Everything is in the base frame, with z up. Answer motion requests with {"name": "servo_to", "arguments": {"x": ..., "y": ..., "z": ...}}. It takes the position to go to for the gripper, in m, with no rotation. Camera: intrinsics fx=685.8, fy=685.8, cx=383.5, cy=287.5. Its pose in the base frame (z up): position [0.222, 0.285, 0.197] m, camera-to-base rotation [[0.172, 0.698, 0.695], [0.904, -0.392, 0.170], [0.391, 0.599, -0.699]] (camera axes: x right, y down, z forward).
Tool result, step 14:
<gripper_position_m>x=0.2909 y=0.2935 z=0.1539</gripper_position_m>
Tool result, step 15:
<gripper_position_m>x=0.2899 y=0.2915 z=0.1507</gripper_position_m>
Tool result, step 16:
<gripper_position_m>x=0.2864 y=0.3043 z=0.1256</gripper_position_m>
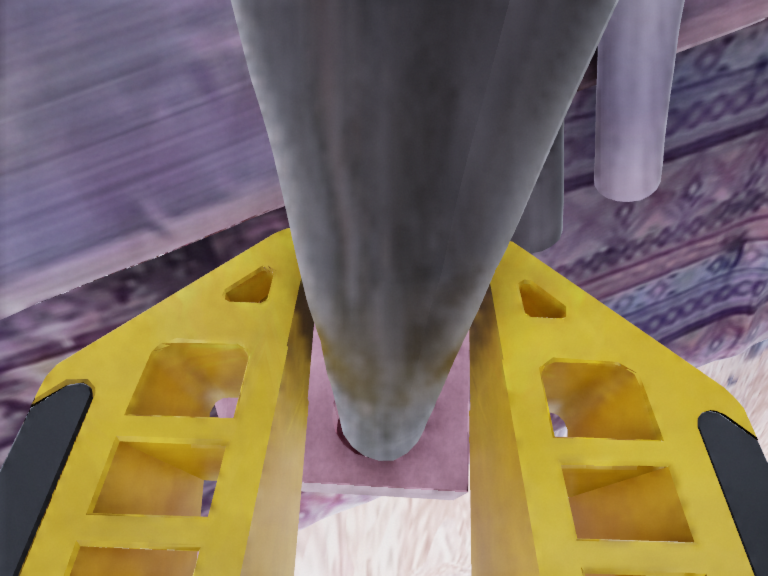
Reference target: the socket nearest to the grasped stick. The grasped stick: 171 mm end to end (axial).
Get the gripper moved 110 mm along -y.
{"name": "servo_to", "arguments": {"x": 0.2864, "y": 0.1943, "z": 0.1256}}
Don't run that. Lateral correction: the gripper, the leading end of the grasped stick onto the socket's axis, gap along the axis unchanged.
{"name": "servo_to", "arguments": {"x": 0.2847, "y": 0.3038, "z": 0.1222}}
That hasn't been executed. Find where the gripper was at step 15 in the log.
x=0.2899 y=0.2915 z=0.1507
